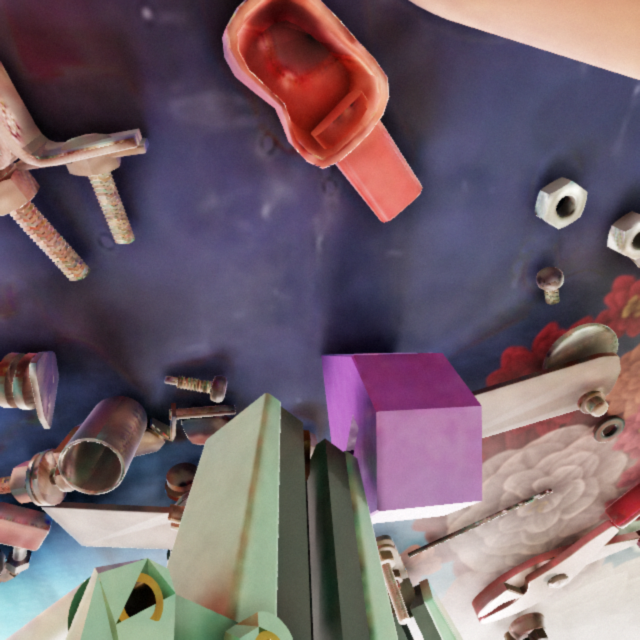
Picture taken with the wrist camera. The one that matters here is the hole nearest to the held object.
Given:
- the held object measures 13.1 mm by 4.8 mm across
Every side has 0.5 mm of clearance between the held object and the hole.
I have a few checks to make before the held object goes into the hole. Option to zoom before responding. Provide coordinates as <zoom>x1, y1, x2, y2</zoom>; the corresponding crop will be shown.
<zoom>260, 380, 400, 520</zoom>
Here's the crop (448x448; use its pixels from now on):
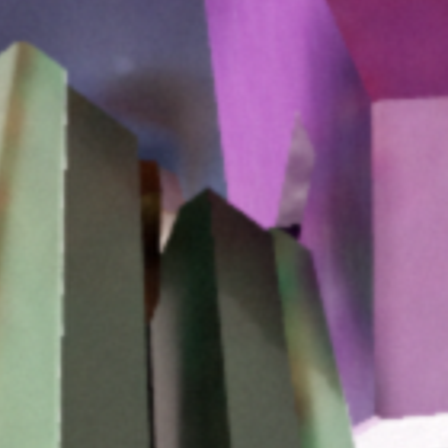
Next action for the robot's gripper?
Tilt the held object's rear end 6.0° toward the camera, pivoting on its leading end. Roll it 4.1° clockwise, as seen from its rear end. Move the held object 3.1 mm up in the image and 8.4 mm away from the camera. Then guide it straight in.
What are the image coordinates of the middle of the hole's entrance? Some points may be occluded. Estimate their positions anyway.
(294, 193)
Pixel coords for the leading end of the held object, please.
(157, 242)
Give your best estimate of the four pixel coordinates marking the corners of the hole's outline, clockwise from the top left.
(296, 106), (315, 154), (291, 279), (274, 229)
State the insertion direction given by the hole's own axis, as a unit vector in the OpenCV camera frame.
[0.97, -0.01, 0.23]
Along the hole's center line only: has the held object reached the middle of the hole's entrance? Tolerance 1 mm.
no
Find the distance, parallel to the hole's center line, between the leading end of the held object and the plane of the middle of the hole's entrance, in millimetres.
13.8 mm
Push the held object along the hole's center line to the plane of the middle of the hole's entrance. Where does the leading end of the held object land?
(326, 230)
